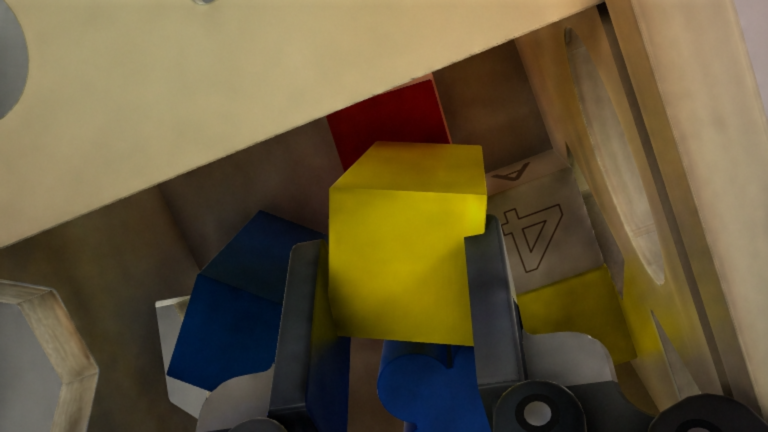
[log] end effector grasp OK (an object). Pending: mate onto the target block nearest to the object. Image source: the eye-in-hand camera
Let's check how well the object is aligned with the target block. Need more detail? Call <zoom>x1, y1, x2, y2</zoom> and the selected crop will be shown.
<zoom>290, 0, 720, 430</zoom>
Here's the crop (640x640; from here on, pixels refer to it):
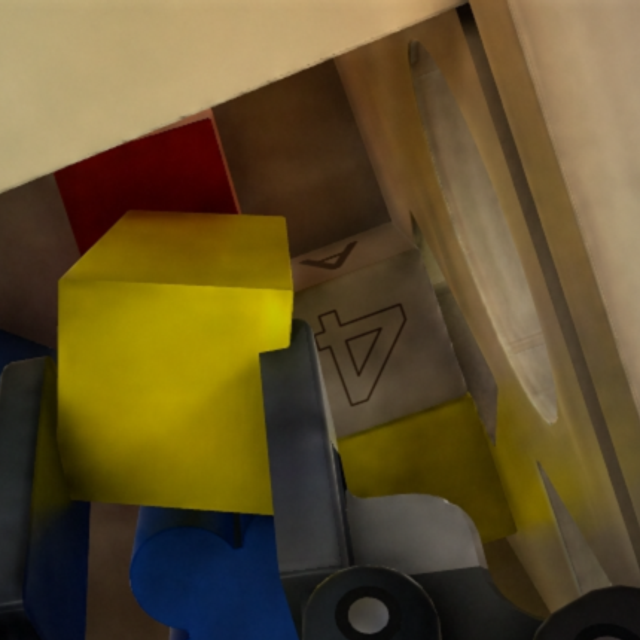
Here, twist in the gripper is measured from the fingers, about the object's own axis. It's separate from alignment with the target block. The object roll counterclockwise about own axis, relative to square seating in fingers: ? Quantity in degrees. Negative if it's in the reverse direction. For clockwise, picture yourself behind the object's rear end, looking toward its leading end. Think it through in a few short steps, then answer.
Across its leading end, its midline runs from x=125, y=291 to x=280, y=300
Square in the fingers, that would run from x=127, y=309 to x=279, y=282
So it's rolled about 14° clockwise
Answer: -14
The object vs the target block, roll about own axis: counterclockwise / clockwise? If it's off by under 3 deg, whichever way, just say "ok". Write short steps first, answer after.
Across its leading end, its midline runs from x=125, y=291 to x=280, y=300
Matched to the target block, that would run from x=129, y=316 to x=277, y=275
So it's rolled about 19° clockwise
Answer: Clockwise
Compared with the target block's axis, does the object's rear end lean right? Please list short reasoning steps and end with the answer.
Leading end at x=202, y=296
50 mm back along its center line: x=177, y=386
If it were straight, that would be at x=197, y=387
The difference has a component of 20.2 px left
At about 7.62 px/mm, that's 20.2 / 7.62 = 2.7 mm
Its rear end leans asin(2.7 / 50) = 3° that way, so its leading end points right
Answer: No
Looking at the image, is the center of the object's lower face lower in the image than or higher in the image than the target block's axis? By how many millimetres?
Higher, 0.6 mm
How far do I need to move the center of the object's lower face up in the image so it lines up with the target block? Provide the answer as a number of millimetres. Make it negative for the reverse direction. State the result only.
-0.6
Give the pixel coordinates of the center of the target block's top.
x=177, y=298
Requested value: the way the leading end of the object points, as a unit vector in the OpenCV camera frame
[0.13, -0.26, 0.96]
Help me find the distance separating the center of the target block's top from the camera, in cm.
18.2 cm
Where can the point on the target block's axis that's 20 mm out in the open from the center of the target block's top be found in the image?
x=173, y=327
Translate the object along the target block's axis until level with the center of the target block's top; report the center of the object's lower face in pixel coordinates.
x=202, y=295
